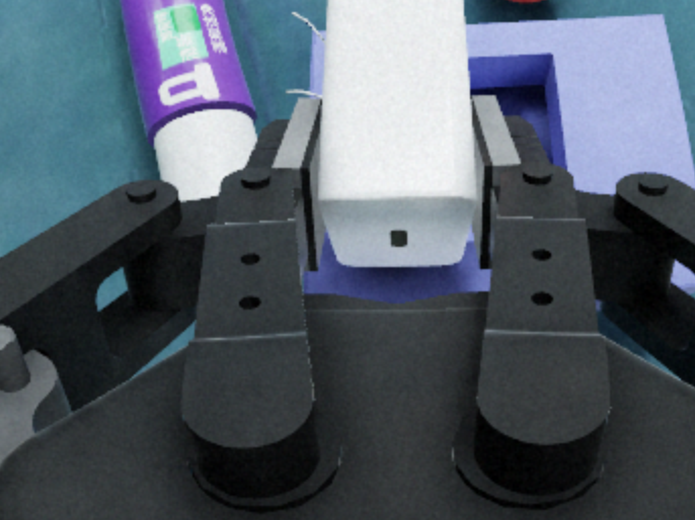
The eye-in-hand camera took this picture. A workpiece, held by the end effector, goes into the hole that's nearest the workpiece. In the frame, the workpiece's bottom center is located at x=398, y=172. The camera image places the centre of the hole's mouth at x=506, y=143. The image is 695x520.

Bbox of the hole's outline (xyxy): [442, 52, 574, 242]
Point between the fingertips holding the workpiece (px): x=397, y=149
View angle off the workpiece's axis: 22 degrees
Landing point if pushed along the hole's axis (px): x=399, y=177
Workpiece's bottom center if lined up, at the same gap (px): x=507, y=137
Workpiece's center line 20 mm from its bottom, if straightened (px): x=392, y=146
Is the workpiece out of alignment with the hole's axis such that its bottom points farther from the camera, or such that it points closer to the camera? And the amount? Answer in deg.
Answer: 5 degrees closer
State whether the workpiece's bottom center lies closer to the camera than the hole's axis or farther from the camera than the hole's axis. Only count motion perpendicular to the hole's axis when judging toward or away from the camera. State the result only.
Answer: Closer
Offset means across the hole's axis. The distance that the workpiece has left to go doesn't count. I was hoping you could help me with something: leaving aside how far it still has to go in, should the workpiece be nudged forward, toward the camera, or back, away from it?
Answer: back
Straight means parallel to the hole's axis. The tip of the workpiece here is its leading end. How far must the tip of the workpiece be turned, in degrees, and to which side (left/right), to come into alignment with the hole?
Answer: 3 degrees, right
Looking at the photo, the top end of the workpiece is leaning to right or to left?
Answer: right
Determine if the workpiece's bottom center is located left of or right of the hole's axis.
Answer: Left
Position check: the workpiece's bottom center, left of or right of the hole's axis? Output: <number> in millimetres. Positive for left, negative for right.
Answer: 28
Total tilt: 6 degrees
